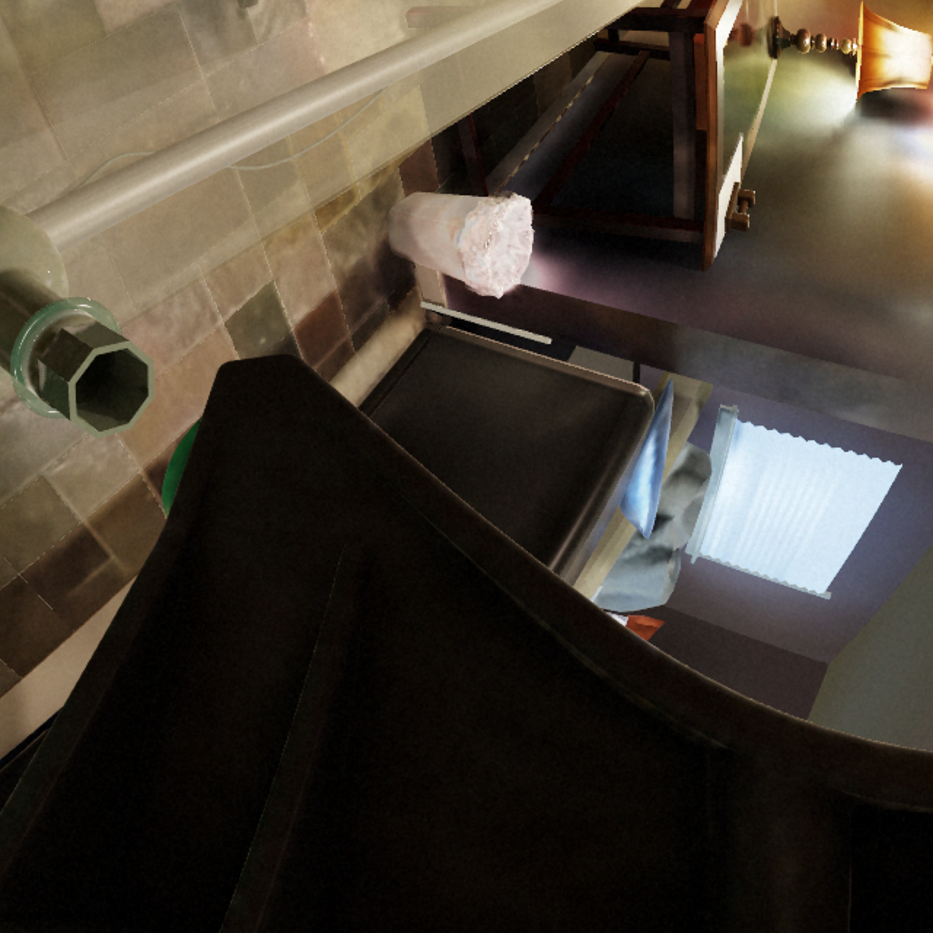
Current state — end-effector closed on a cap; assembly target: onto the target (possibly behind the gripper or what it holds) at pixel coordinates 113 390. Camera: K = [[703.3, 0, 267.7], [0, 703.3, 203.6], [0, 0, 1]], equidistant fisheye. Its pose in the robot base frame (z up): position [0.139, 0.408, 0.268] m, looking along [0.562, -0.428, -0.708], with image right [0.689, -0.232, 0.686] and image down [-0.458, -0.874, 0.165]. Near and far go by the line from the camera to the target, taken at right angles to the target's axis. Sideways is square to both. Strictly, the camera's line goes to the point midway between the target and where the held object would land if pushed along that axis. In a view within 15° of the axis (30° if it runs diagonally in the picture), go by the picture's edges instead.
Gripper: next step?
It's lined up and straight, so push it straight on.
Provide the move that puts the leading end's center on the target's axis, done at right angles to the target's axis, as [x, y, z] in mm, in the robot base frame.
[0.2, 0.1, 0.0]
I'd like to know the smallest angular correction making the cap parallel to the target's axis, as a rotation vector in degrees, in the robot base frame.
[-2, 0, 0]
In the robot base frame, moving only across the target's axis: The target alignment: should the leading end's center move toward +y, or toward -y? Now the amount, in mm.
+y, 0.1 mm
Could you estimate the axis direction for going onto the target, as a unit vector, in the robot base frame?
[0.00, 0.00, -1.00]
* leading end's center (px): (227,468)
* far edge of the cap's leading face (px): (267,493)
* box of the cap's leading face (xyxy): [160, 393, 286, 539]
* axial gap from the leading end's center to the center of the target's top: 33.6 mm
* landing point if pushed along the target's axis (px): (112,391)
